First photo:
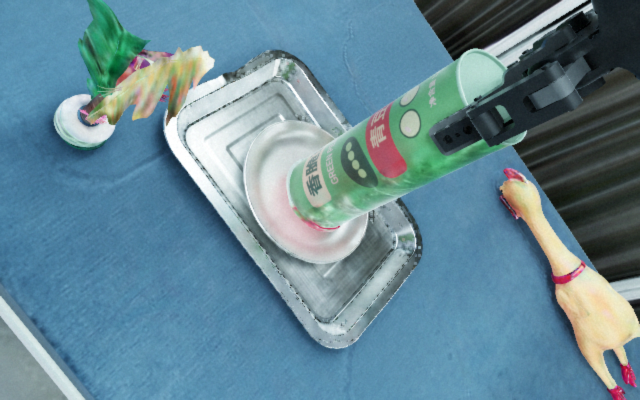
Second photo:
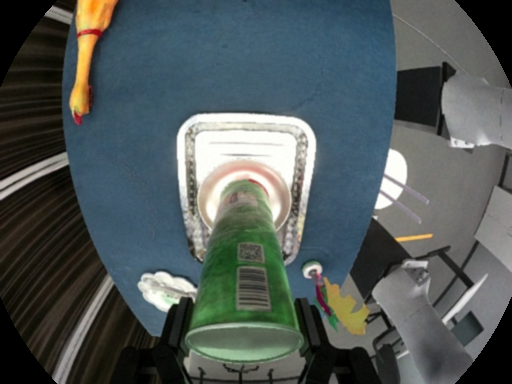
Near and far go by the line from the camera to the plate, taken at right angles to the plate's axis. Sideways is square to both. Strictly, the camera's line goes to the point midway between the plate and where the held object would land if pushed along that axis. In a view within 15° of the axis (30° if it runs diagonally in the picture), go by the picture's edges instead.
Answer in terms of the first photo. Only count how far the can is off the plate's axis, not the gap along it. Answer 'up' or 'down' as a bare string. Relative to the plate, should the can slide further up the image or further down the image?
up

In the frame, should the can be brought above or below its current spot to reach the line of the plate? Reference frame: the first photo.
Above

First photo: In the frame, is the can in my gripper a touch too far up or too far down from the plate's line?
down
